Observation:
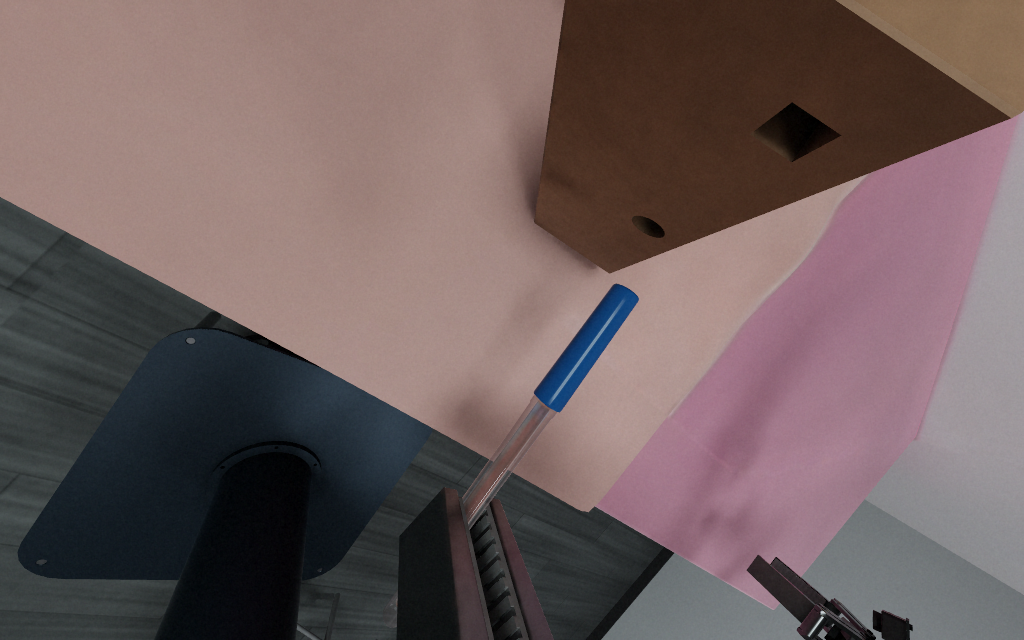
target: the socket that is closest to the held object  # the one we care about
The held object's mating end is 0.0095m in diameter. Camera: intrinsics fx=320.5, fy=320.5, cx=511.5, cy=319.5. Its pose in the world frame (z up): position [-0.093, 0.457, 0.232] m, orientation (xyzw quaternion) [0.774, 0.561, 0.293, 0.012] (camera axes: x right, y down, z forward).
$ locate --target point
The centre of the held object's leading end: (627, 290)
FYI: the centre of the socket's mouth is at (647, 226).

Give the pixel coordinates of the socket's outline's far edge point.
(644, 233)
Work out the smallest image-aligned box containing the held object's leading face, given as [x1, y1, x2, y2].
[614, 281, 640, 299]
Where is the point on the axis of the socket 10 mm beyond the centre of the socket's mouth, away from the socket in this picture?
(629, 253)
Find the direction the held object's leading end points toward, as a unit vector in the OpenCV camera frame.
[0.58, -0.82, -0.04]
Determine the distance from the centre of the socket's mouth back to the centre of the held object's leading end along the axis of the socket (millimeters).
22.2 mm
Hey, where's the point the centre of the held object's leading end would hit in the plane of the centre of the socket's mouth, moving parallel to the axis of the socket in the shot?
(671, 227)
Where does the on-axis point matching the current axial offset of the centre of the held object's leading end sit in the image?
(607, 284)
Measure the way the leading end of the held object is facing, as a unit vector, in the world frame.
[-0.61, 0.79, 0.01]
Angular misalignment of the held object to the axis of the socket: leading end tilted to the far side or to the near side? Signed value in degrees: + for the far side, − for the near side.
+1
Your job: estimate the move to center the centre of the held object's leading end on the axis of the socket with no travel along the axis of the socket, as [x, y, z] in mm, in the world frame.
[1.2, 1.0, -9.5]
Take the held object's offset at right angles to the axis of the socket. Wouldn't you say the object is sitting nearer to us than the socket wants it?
Yes
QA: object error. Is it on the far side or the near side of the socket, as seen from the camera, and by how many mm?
Near side, 7.7 mm
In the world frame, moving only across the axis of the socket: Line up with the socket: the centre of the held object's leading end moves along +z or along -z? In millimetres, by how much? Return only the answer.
-z, 9.5 mm
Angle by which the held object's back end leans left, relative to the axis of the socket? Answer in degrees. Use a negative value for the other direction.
+1
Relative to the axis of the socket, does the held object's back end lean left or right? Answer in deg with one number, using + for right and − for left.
-1
